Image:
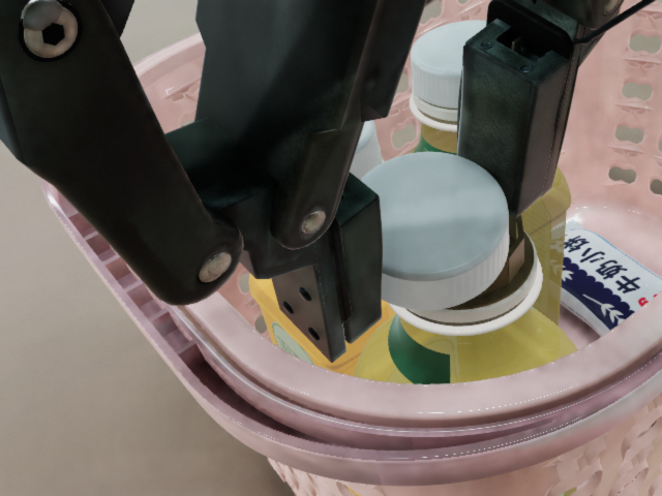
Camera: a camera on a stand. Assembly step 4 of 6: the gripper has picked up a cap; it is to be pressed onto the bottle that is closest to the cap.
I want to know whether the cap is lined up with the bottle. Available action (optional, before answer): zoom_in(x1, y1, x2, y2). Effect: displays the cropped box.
zoom_in(280, 100, 650, 470)
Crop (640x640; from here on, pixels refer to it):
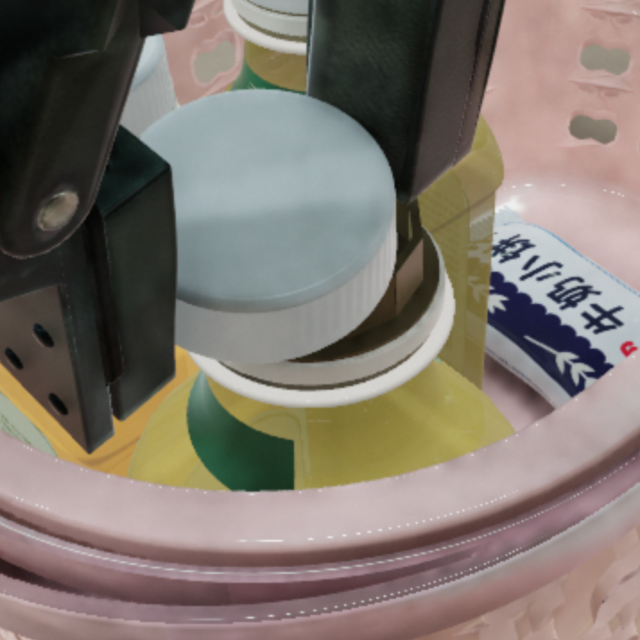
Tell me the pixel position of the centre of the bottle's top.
x=306, y=224
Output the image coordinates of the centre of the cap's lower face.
x=253, y=246
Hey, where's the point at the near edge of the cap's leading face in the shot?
x=261, y=364
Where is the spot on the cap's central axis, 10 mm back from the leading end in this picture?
x=250, y=202
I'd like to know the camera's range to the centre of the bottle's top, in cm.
19.6 cm
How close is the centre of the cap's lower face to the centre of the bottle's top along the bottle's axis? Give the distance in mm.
4.2 mm
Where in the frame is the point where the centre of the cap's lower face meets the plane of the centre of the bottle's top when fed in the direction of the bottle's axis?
x=256, y=268
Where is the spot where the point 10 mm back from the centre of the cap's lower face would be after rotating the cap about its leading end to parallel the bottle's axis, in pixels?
x=247, y=191
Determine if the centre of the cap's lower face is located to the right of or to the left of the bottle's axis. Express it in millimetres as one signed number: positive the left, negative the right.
7.7
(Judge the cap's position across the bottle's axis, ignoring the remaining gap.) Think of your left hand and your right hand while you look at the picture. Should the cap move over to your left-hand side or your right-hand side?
It should move over to the right-hand side.
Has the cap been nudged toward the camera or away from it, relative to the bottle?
Toward it
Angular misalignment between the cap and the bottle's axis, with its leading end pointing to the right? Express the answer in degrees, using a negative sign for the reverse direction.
-2
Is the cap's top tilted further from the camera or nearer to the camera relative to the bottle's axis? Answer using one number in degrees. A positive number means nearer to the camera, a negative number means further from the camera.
12
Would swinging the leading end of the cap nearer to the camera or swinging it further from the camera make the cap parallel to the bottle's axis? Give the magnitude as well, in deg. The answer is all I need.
12° nearer
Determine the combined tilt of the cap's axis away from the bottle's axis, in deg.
12
